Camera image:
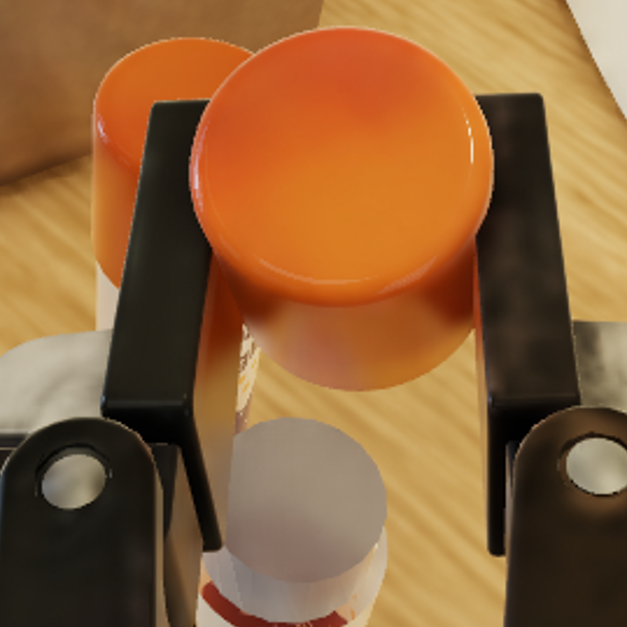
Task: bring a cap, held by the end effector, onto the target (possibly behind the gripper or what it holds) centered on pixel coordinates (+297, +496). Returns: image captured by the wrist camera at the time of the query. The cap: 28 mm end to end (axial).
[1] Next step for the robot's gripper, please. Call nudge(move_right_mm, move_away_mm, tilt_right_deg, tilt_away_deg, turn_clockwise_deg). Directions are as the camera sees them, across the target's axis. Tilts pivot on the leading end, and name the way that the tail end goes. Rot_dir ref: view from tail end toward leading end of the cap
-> nudge(-1.0, -7.3, 8, 19, 0)
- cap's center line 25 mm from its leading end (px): [343, 167]
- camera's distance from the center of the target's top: 18.0 cm
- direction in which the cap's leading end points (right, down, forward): [0.08, 0.41, 0.91]
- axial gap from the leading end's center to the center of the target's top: 36.3 mm
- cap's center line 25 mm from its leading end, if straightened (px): [399, 98]
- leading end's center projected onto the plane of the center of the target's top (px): [317, 445]
